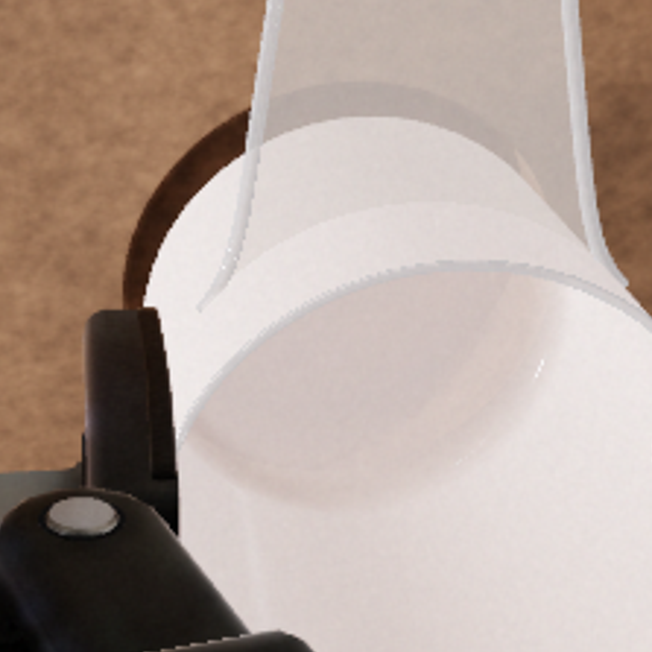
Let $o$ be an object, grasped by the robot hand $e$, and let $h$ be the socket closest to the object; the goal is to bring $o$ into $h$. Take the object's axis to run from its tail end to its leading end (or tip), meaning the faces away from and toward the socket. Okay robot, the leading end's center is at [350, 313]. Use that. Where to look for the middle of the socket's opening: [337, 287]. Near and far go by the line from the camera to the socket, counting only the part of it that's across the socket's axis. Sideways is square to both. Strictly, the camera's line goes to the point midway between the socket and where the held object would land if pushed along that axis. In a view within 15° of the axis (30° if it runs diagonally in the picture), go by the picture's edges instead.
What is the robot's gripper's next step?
Swing the object's tail end 5 degrees farther from the camera, pivoting on its leading end. Then slide it straight in.
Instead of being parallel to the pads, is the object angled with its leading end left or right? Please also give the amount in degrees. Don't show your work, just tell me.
1 degree left
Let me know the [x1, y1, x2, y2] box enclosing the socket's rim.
[123, 81, 554, 469]
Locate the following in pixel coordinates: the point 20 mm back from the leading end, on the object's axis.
[383, 392]
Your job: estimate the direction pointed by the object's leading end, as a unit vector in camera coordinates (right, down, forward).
[0.01, -0.45, 0.89]
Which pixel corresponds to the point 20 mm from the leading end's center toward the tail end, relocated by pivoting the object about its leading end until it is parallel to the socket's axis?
[386, 408]
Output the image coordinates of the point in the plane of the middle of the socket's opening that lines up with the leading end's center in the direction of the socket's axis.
[340, 287]
